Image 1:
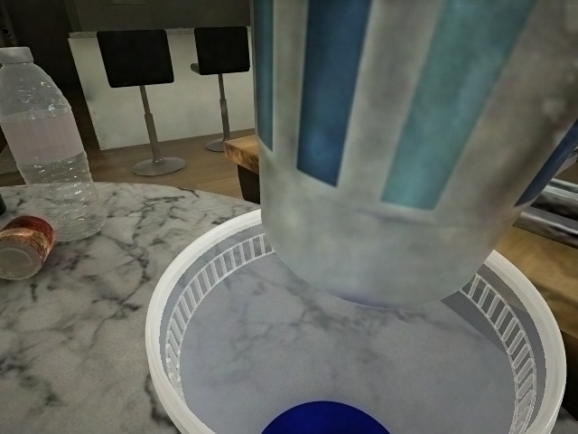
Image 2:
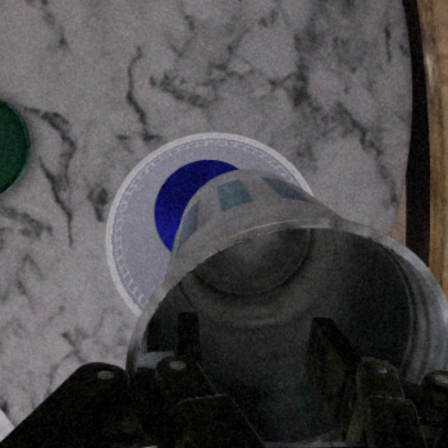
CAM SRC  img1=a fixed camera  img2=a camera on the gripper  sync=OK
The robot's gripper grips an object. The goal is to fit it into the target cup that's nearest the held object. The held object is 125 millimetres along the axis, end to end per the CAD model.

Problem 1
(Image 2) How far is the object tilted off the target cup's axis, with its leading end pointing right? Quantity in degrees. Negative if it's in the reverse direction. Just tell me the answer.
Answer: -1.6
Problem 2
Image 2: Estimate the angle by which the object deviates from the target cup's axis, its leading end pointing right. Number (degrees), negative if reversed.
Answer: -1.6
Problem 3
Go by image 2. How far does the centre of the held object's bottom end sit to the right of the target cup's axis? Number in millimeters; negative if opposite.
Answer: 15
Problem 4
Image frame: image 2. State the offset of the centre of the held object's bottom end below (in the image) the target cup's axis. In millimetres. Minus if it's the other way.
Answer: -8
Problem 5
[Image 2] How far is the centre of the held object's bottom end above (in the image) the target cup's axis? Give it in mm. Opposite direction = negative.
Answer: 8
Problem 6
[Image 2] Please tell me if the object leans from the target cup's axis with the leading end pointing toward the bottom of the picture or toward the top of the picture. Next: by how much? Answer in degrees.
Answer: 11.0° up
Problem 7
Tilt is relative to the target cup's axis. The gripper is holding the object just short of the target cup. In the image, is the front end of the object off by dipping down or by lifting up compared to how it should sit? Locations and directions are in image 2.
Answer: up
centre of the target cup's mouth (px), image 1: (340, 280)
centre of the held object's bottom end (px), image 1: (362, 231)
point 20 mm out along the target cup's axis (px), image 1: (344, 225)
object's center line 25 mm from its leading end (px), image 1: (381, 166)
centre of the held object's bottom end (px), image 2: (246, 233)
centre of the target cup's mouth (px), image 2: (215, 244)
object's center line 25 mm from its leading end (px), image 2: (253, 252)
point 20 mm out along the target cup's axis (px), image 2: (217, 251)
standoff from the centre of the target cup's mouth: 9 mm
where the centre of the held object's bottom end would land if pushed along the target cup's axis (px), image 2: (245, 230)
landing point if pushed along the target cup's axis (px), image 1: (360, 253)
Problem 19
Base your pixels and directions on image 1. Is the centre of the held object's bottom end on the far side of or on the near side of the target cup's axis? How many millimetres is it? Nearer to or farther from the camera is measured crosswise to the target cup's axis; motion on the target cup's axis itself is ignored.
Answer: 16 mm to the far side
